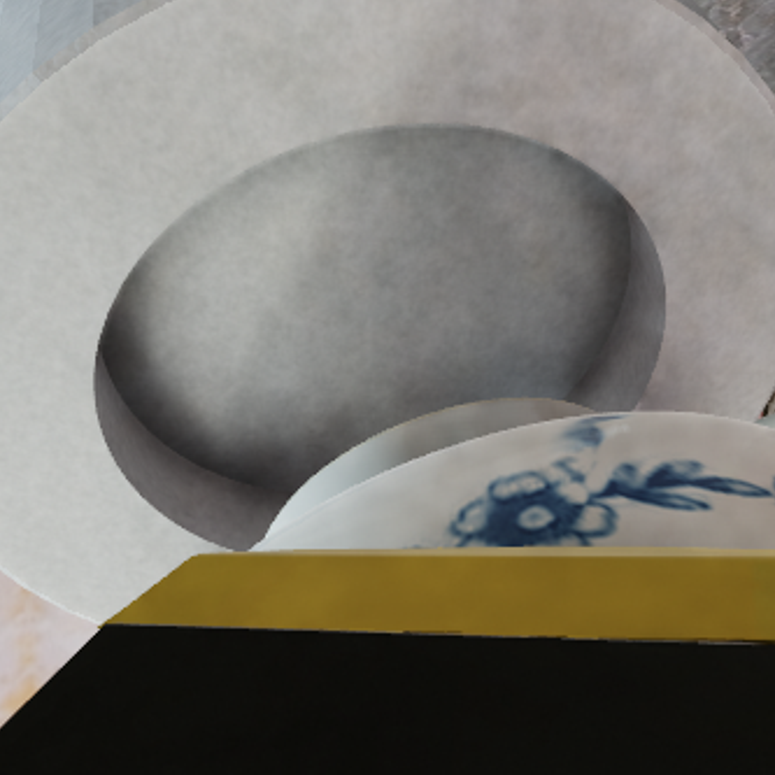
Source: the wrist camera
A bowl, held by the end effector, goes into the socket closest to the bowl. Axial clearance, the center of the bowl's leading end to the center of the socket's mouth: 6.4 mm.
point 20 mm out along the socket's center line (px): (431, 496)
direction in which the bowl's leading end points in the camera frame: [-0.32, -0.68, 0.66]
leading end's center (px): (451, 518)
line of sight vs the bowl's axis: 60°
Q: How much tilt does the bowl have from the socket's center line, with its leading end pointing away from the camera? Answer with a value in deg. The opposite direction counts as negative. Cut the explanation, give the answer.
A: -9
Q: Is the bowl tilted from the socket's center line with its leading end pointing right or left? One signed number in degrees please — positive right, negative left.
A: -3
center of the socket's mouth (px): (397, 372)
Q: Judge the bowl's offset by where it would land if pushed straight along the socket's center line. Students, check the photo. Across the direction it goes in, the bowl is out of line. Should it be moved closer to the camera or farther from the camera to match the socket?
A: Closer
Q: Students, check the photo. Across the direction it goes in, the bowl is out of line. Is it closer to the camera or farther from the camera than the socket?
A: Farther
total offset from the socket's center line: 2.1 cm
